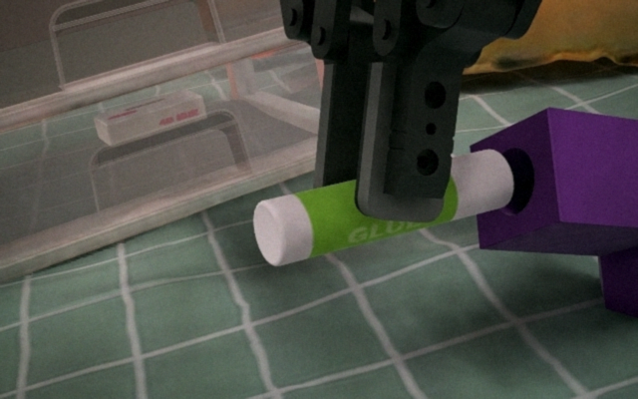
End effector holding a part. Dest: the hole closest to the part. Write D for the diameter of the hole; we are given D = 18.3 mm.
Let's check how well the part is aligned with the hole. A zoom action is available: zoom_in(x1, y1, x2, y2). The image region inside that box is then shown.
zoom_in(280, 0, 620, 340)
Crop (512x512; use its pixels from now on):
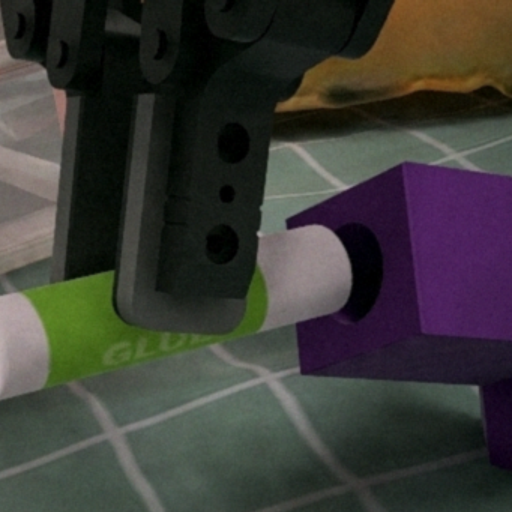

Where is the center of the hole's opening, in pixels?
[349, 273]

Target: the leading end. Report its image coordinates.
[325, 268]

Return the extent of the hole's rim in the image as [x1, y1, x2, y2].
[318, 222, 383, 323]

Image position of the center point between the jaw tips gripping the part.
[147, 278]

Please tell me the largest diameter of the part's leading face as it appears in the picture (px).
90 px

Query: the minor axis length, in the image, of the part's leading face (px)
53 px

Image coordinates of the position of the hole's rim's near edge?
[383, 276]

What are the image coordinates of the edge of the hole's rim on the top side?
[355, 222]

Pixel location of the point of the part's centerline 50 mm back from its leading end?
[86, 326]

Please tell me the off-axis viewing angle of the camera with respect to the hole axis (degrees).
51.5 degrees

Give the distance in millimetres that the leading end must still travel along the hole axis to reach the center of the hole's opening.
3 mm

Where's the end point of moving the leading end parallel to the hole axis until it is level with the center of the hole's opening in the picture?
[339, 269]

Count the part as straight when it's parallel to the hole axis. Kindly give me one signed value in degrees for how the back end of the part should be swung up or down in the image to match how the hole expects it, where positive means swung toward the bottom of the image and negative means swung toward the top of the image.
-15.9°

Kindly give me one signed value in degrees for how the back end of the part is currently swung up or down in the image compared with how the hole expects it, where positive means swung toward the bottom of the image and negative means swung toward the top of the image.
+15.9°

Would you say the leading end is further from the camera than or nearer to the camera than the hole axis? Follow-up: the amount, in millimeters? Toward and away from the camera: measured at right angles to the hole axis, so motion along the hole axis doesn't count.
further, 3 mm
